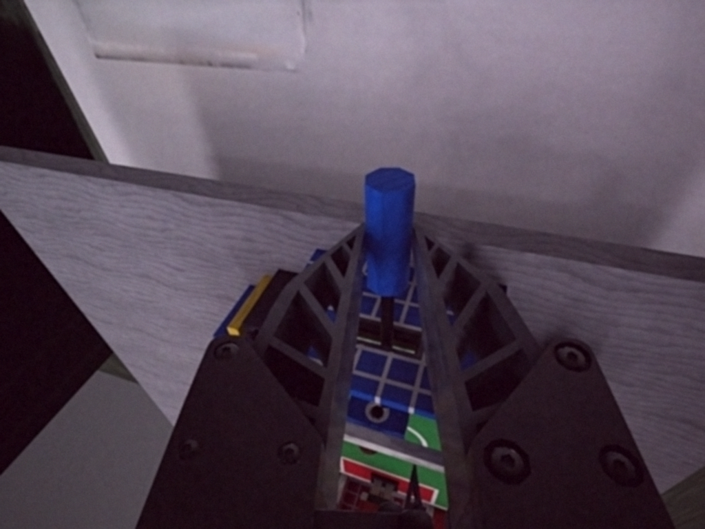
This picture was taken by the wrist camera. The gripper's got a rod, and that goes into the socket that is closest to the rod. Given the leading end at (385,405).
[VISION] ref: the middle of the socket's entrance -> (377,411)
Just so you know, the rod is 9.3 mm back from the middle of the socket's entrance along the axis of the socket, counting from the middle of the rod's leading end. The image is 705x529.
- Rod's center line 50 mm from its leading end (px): (386,342)
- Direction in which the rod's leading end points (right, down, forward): [0.05, 0.75, 0.66]
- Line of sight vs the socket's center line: 27°
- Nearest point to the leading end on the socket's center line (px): (377,402)
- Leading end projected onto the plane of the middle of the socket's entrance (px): (385,414)
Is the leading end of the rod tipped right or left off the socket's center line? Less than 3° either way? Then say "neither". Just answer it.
neither
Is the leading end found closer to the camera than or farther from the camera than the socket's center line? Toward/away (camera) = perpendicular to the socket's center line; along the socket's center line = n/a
Closer
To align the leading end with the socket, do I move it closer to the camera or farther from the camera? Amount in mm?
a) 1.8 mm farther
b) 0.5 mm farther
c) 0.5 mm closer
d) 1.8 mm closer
a
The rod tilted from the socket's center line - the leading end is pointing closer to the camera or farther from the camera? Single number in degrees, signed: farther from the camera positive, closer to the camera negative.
-1
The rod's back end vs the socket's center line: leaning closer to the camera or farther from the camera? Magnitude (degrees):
Farther, 1°
